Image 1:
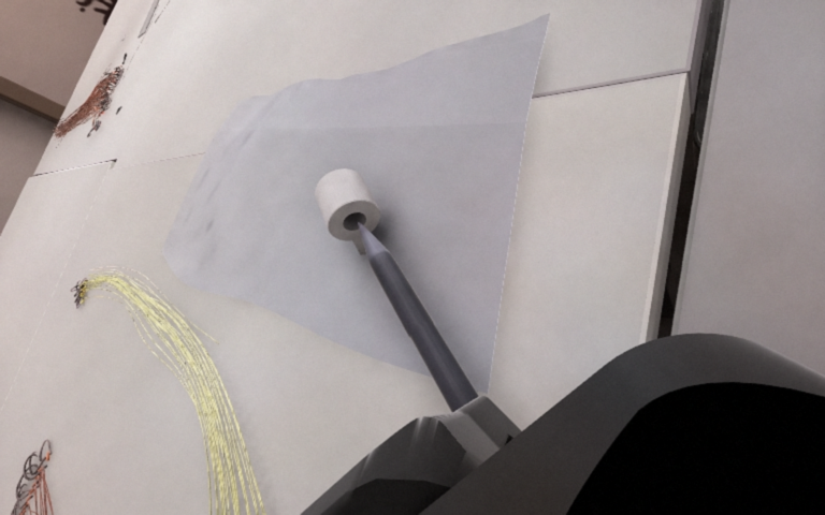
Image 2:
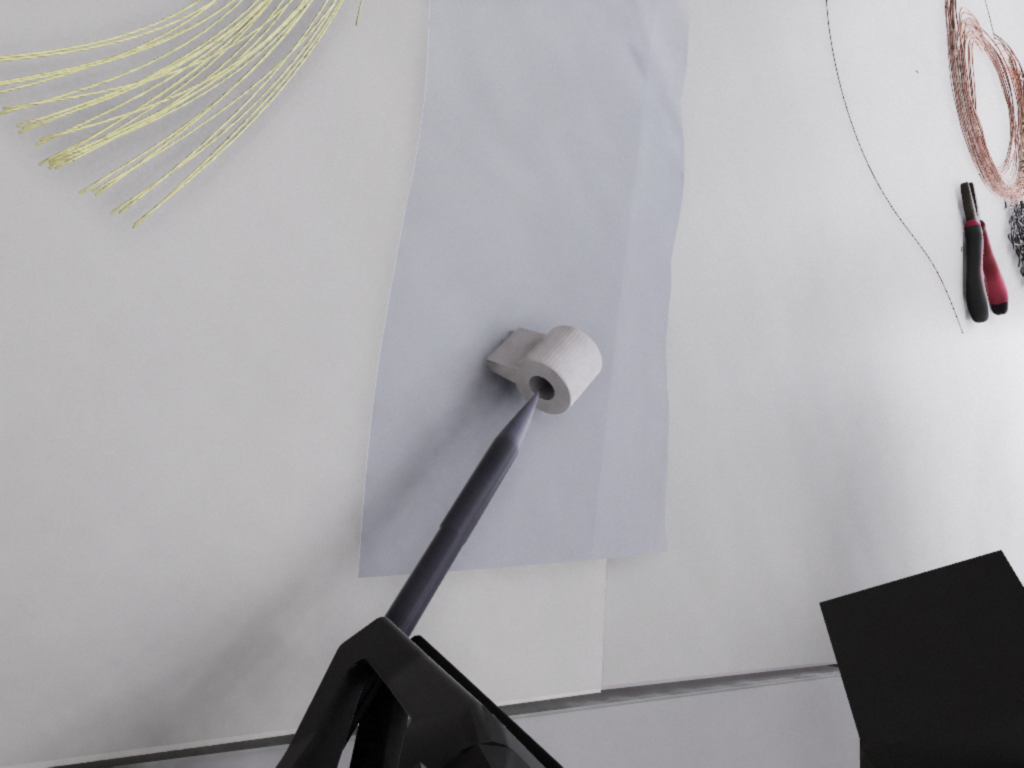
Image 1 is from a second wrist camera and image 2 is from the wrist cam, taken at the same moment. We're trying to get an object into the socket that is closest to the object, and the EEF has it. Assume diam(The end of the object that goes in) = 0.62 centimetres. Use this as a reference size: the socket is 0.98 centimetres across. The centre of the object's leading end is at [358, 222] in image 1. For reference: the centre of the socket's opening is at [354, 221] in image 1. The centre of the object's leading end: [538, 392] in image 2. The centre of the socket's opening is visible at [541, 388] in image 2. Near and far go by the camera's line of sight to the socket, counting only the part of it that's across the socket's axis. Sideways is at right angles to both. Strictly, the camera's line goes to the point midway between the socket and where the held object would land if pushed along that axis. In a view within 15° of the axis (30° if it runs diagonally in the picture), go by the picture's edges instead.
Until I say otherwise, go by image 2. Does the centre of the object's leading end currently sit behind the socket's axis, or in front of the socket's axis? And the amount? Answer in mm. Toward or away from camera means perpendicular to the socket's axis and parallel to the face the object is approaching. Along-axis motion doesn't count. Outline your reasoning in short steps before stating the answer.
Image 2: leading end at [538, 392], socket at [541, 388]
Image 1: leading end at [358, 222], socket at [354, 221]
Let g be the gap along the axis, d the offset away from image 2's camera, and s the offset to the right in image 2
s ≈ 0.2 mm
In image 2 it looks 1.6 mm out along the axis: 0.79 g + 0.61 d = 1.6
In image 1 it looks 1.3 mm across the axis (right is positive): 0.83 d + 0.56 s = 1.3
Solving: g = 0.9 mm, d = 1.4 mm
Answer: Behind, 1.4 mm
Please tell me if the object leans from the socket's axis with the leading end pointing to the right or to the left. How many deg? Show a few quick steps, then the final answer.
Leading end at [538, 392]
50 mm back along its center line: [469, 507]
If it were straight, that would be at [447, 493]
The difference has a component of 25.8 px to the right
At about 3.44 px/mm, that's 25.8 / 3.44 = 7.5 mm
Its rear end leans asin(7.5 / 50) = 9° that way, so its leading end points to the left
Answer: Left, 9°
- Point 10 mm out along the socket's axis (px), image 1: [362, 238]
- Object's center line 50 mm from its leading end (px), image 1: [408, 307]
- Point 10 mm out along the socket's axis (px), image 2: [525, 406]
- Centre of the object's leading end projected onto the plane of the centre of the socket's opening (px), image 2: [540, 390]
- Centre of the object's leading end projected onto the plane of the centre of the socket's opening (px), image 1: [358, 221]
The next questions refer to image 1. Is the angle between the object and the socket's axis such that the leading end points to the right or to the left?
Left
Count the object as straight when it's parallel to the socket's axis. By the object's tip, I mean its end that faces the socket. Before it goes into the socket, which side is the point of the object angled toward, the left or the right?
It's angled toward the left.
